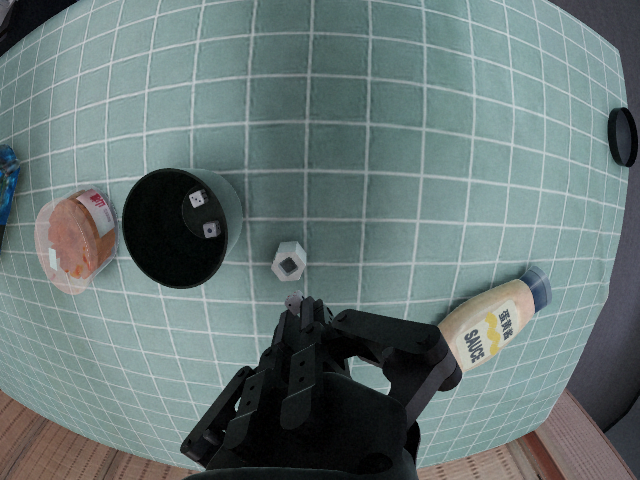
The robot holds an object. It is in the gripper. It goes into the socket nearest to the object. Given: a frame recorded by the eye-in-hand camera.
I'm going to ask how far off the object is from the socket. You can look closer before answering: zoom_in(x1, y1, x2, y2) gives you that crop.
zoom_in(250, 230, 350, 330)
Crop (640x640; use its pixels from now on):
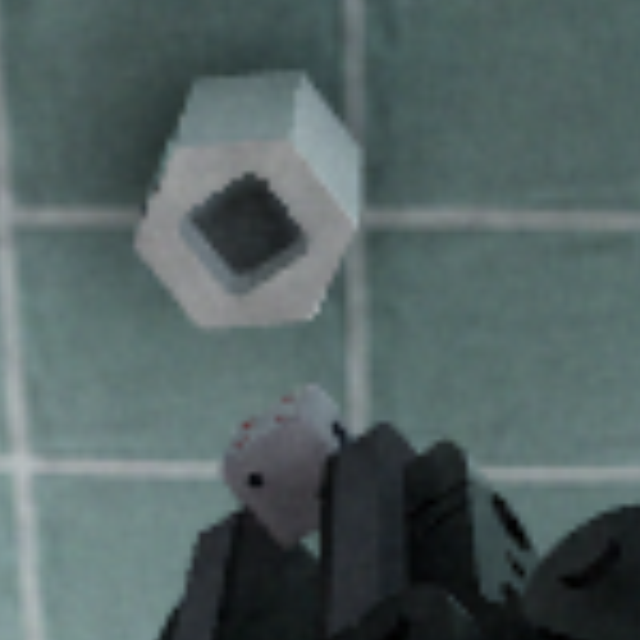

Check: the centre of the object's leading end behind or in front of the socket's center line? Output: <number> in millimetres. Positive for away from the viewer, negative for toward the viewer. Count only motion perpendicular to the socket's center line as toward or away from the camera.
10.8

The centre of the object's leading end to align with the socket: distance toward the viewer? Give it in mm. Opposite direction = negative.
10.8

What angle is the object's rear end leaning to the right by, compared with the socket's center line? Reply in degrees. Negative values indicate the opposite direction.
-4.4

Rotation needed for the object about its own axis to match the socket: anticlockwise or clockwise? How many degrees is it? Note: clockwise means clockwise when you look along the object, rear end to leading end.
anticlockwise, 0.8 deg

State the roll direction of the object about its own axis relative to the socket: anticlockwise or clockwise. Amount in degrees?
clockwise, 0.8 deg

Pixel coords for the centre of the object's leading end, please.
(302,443)

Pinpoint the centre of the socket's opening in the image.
(243,236)

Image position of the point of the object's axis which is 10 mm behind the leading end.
(291,482)

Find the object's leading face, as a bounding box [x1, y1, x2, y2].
[227, 373, 377, 511]

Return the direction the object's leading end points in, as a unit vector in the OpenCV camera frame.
[0.03, -0.19, 0.98]

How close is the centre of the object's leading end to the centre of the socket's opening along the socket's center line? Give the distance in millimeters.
28.2 mm

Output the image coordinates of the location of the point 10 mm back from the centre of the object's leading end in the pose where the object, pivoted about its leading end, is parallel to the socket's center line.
(298,491)

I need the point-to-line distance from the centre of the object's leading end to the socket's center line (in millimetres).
14.4 mm
